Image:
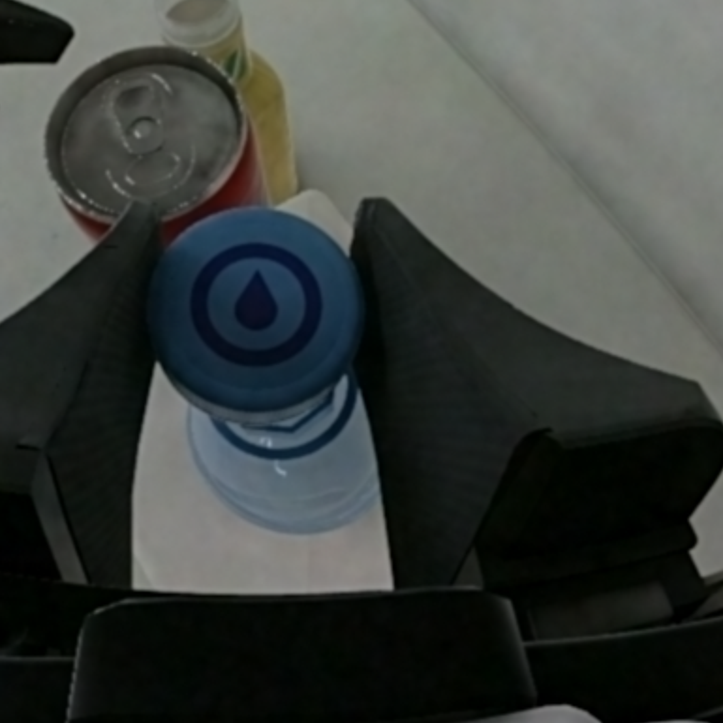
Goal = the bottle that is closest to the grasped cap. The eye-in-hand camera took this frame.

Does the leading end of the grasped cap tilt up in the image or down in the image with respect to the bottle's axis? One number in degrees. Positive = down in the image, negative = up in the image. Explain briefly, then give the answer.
Leading end at [254, 327]
10 mm back along its center line: [255, 309]
If it were straight, that would be at [245, 307]
The difference has a component of 1.9 px down in the image
At about 6.6 px/mm, that's 1.9 / 6.6 = 0.3 mm
Its top leans asin(0.3 / 10) = 2° that way, so its leading end points up in the image
So: -2
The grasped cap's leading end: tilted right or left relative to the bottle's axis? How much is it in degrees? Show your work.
Leading end at [254, 327]
10 mm back along its center line: [255, 309]
If it were straight, that would be at [245, 307]
The difference has a component of 9.8 px right
At about 7.03 px/mm, that's 9.8 / 7.03 = 1.4 mm
Its top leans asin(1.4 / 10) = 8° that way, so its leading end points left
So: left, 8°
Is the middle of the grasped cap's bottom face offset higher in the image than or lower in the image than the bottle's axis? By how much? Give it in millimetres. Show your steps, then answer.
Leading end at [254, 327], bottle at [274, 372]
Gap along the axis ≈ 31.7 mm
Pushed straight on, it lands at [273, 371]
Its miss has a component of 1.3 px up in the image
Scale that way ≈ 4.86 px/mm
Offset = 1.3 / 4.86 = 0.3 mm
So: higher, 0.3 mm
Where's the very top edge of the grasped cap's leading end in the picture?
[254, 235]
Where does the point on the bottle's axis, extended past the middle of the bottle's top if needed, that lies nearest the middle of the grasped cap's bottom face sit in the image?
[255, 329]
